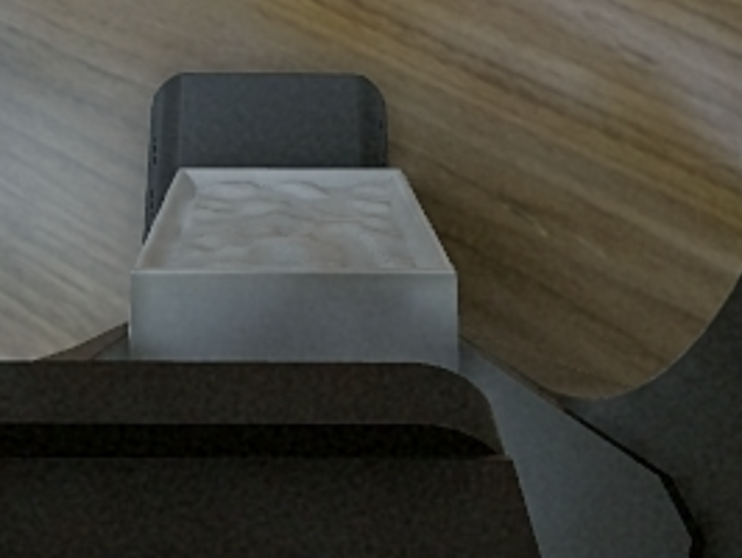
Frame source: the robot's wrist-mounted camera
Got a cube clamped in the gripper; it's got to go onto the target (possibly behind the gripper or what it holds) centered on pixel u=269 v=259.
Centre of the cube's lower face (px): (289, 284)
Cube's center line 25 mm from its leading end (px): (291, 346)
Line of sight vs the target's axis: 7°
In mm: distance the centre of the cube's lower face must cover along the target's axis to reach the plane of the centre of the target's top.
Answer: Can't tell exactly from nearly end-on: probably 0 to 16 mm. A look from the side would help.
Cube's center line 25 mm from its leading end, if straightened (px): (297, 305)
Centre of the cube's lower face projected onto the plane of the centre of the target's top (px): (287, 278)
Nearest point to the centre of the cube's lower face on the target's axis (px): (271, 264)
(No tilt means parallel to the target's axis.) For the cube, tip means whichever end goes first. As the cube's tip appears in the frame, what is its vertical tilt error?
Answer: Tip tilted up
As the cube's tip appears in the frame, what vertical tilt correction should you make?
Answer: Tip tilted down
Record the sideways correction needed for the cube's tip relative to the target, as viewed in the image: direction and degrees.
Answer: Left, 3°
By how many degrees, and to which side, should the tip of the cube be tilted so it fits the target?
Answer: 3° to the left
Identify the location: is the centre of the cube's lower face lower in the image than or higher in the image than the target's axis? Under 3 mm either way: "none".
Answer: Lower
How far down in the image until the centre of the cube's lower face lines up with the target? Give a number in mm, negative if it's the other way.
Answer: -4.2
